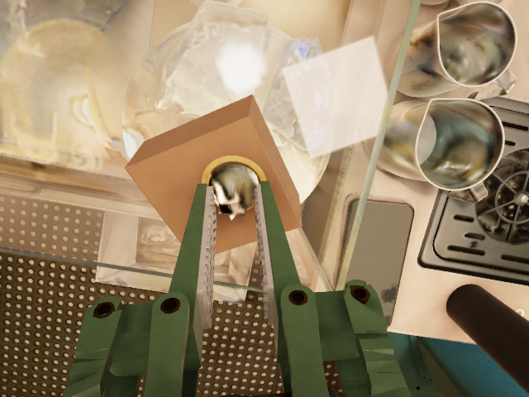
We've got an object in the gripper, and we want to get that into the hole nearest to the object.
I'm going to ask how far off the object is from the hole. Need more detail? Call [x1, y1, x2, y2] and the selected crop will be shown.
[190, 120, 290, 220]
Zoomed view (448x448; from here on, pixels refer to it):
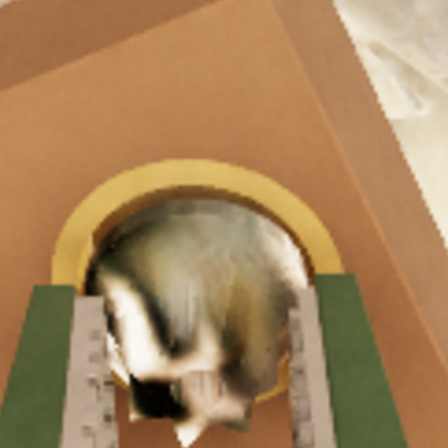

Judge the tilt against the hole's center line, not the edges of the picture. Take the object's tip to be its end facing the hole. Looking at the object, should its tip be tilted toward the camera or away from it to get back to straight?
away

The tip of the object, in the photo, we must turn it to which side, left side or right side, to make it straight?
right

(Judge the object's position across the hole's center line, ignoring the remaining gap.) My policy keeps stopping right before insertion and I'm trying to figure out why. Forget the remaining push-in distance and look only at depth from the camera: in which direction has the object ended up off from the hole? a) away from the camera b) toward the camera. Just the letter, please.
b

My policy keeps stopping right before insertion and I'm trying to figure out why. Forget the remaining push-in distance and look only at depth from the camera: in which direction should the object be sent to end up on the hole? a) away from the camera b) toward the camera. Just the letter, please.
a

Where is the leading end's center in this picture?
[196, 293]

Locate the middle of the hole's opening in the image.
[198, 291]

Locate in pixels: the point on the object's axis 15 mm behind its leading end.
[198, 372]

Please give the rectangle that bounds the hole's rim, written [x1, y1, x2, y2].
[78, 185, 317, 388]

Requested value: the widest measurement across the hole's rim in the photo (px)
241 px

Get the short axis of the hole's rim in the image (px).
201 px

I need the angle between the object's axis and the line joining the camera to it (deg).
37°

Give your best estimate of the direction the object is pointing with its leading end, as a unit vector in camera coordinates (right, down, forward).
[-0.08, -0.62, 0.78]

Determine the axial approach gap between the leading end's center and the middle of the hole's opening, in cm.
0.3 cm

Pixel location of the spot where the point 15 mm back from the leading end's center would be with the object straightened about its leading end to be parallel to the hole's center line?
[182, 364]

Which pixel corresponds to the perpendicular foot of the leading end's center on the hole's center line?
[195, 304]

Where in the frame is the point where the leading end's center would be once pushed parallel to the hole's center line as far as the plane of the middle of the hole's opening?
[198, 279]
